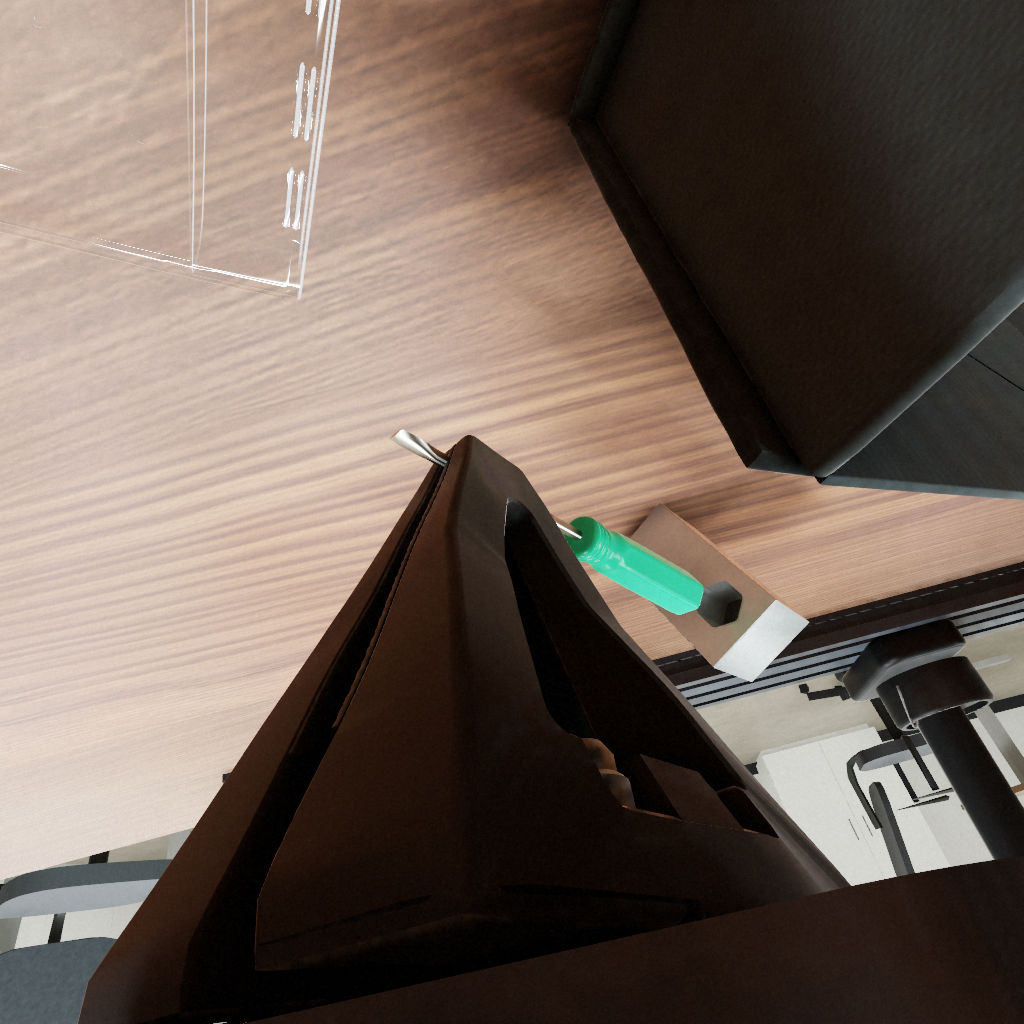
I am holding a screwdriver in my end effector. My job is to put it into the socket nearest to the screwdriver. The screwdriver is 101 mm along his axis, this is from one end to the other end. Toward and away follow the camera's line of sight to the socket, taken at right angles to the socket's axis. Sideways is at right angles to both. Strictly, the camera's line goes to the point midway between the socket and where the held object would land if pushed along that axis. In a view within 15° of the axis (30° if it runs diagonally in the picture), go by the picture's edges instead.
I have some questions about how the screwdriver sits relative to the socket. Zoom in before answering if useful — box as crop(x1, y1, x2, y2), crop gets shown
crop(590, 490, 790, 690)
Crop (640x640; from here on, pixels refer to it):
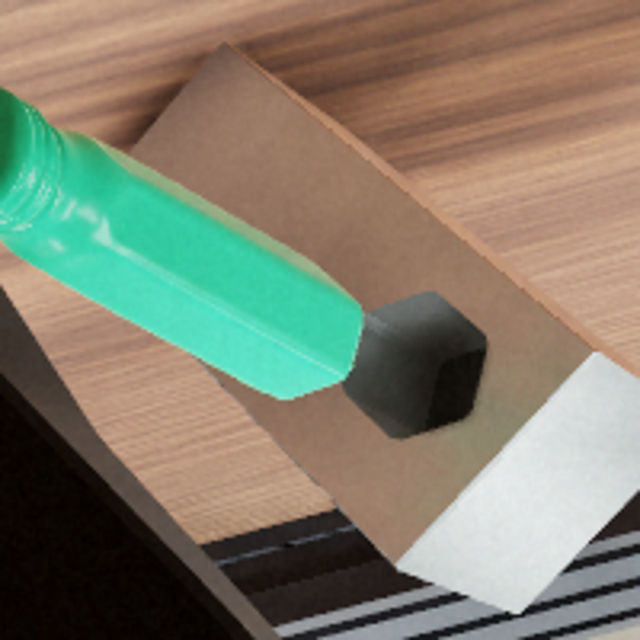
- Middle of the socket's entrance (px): [413, 364]
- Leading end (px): [312, 340]
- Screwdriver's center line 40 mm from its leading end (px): [56, 197]
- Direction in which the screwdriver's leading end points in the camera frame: [0.65, 0.35, 0.68]
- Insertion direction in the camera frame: [0.65, 0.34, 0.68]
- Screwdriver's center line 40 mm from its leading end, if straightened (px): [55, 202]
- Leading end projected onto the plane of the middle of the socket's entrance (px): [416, 395]
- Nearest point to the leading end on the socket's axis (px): [309, 306]
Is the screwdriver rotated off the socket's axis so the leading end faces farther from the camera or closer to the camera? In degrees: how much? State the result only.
0°
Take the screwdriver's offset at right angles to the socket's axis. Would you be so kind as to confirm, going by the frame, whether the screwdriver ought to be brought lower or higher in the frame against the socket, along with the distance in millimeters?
Higher, 2 mm
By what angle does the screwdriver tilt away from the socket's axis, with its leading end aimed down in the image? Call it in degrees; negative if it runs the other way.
0
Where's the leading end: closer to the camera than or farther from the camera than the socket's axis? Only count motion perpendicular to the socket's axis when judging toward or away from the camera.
Closer
